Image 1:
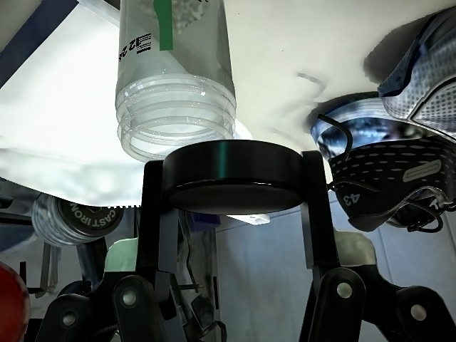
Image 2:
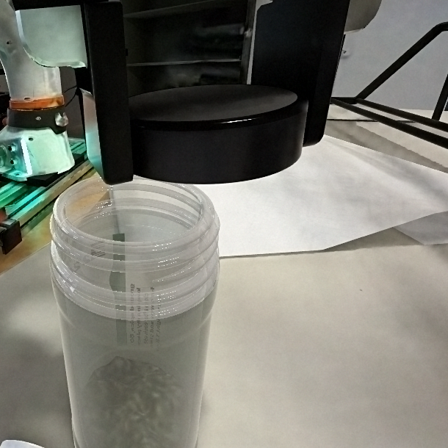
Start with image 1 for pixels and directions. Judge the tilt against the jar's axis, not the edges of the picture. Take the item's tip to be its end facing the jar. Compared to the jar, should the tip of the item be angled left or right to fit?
Left.
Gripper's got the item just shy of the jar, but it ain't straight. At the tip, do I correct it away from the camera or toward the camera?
Away
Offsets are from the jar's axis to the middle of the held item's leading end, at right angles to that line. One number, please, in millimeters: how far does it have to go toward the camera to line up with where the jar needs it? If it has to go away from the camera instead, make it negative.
-7.2 mm
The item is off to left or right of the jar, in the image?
Right
